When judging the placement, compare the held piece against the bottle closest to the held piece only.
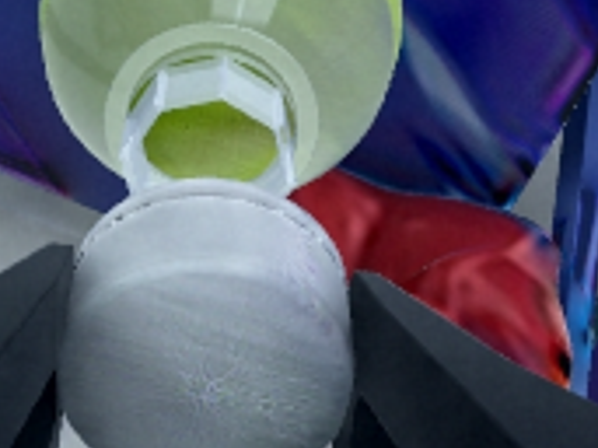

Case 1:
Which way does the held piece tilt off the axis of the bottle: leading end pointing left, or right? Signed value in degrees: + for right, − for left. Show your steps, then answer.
Leading end at (208, 299)
10 mm back along its center line: (205, 355)
If it were straight, that would be at (206, 354)
The difference has a component of 0.5 px left
At about 9.63 px/mm, that's 0.5 / 9.63 = 0.1 mm
Its rear end leans asin(0.1 / 10) = 1° that way, so its leading end points right
Answer: +1

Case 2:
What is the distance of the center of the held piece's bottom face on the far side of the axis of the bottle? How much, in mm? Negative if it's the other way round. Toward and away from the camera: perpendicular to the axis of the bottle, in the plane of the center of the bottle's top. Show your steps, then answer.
Leading end at (208, 299), bottle at (208, 170)
Gap along the axis ≈ 34.3 mm
Pushed straight on, it lands at (214, 157)
Its miss has a component of 13.7 px to the near side
Scale that way ≈ 6.45 px/mm
Offset = 13.7 / 6.45 = 2.1 mm
Answer: -2.1

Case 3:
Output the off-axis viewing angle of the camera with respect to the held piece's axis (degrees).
35°

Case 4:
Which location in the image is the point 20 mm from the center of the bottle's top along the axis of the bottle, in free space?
(205, 247)
